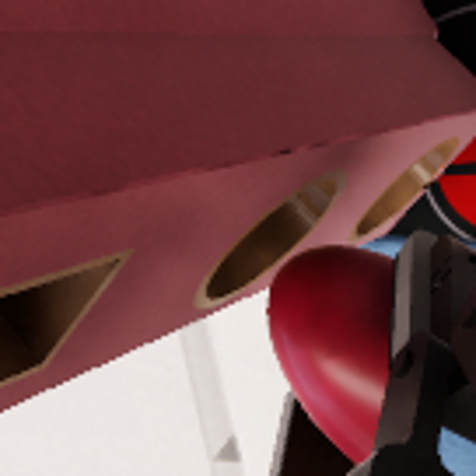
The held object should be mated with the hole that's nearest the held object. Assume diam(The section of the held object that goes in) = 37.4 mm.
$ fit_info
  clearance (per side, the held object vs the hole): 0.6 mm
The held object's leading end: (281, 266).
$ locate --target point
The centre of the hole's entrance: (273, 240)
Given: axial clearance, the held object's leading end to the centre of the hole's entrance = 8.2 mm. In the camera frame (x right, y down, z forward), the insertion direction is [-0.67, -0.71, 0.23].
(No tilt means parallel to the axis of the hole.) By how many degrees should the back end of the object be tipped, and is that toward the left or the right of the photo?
6°, toward the left.
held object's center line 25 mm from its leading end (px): (372, 347)
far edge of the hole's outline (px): (285, 254)

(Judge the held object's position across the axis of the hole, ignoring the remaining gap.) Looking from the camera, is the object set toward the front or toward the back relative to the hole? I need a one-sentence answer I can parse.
It is set toward the front.

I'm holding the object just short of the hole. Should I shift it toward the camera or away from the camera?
I should shift it away from the camera.
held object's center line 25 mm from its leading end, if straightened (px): (363, 356)
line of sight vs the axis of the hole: 77°

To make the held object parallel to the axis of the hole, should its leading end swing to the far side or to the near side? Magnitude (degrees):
far side, 8°

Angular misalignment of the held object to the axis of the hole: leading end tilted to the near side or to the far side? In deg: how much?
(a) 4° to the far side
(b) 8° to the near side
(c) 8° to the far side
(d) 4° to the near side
b
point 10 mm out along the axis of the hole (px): (302, 273)
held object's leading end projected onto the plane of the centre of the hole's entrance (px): (256, 237)
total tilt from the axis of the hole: 10°
